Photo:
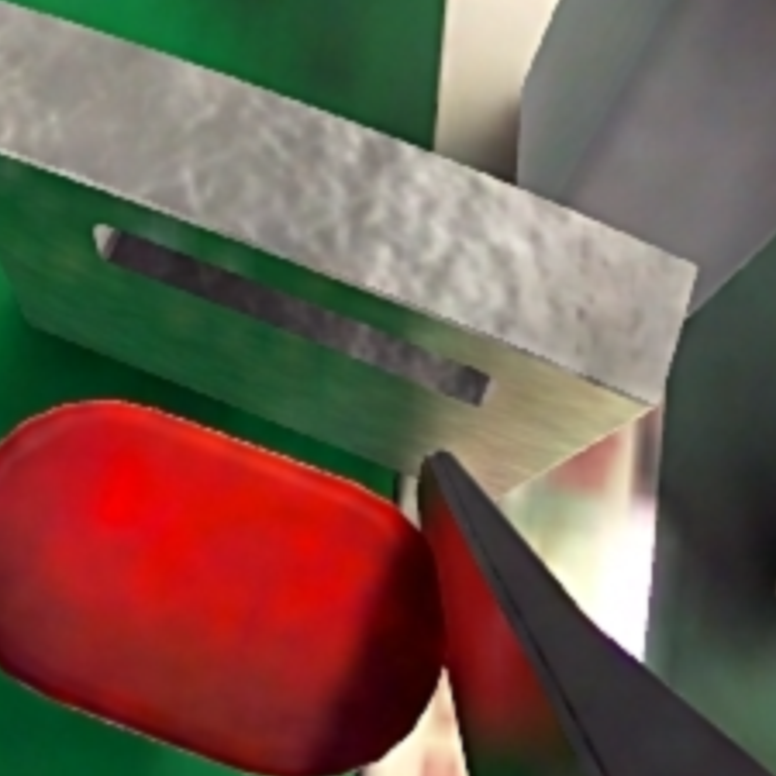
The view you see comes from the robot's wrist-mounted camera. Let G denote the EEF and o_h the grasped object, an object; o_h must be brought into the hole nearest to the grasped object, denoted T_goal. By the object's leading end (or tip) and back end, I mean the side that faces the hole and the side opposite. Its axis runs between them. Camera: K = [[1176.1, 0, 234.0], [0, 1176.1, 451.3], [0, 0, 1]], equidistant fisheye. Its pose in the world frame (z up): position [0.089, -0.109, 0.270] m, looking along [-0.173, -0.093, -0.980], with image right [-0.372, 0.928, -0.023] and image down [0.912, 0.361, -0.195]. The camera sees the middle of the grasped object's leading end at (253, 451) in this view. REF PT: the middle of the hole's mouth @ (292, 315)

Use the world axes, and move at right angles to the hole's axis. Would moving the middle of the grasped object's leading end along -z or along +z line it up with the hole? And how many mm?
-z, 23.4 mm
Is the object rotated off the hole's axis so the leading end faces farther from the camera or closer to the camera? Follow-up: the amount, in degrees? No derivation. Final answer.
0 degrees
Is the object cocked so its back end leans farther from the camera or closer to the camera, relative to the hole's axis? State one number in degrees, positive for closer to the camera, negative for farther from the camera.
0
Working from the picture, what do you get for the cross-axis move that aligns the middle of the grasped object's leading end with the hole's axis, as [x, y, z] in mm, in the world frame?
[0.0, -3.9, -23.4]
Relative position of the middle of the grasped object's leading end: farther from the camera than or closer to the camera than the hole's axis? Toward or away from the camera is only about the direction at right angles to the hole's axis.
Closer
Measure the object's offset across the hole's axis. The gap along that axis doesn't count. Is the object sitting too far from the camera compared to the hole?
No
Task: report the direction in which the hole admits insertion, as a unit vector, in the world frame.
[-1.00, 0.00, 0.00]
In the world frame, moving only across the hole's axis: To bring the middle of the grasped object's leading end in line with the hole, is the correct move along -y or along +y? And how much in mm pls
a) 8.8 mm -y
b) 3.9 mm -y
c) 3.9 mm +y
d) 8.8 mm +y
b
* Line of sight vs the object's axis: 80 degrees
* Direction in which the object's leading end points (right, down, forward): [0.35, -0.92, 0.17]
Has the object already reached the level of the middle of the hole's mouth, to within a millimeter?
No
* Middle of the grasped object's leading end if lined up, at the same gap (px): (227, 475)
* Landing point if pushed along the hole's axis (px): (328, 266)
